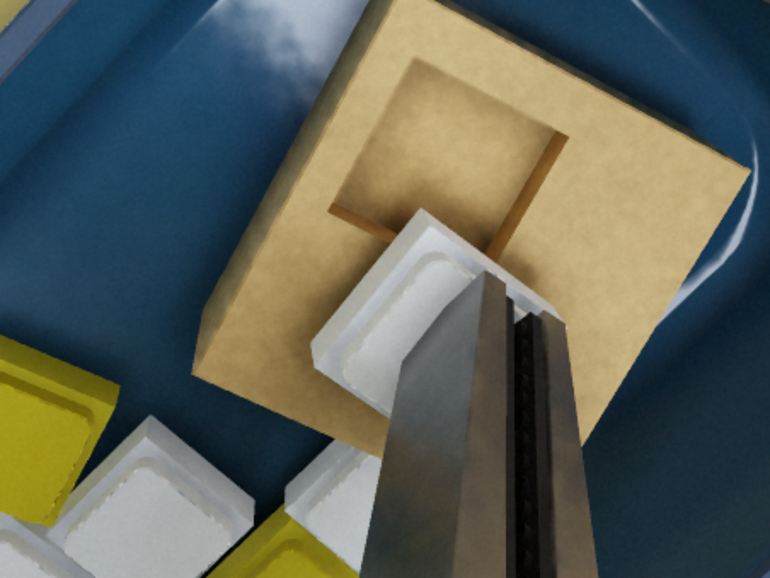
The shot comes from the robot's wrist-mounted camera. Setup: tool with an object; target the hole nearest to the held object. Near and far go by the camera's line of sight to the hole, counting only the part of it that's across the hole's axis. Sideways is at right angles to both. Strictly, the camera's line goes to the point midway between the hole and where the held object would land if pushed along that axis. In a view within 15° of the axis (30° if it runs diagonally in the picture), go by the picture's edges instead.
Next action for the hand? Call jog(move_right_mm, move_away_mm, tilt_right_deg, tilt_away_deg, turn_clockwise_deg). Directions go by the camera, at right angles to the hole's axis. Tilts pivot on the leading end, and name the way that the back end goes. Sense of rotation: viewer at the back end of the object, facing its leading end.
jog(12.6, -21.4, -2, -1, -10)

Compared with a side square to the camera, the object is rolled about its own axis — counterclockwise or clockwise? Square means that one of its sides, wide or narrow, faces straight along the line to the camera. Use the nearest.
counterclockwise
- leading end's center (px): [432, 323]
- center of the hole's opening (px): [448, 174]
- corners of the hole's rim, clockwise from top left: [413, 54], [569, 136], [481, 288], [326, 212]
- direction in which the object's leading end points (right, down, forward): [-0.12, -0.21, 0.97]
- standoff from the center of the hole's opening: 0.0104 m
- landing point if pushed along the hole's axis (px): [425, 300]
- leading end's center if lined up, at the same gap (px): [457, 191]
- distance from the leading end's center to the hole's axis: 0.0248 m
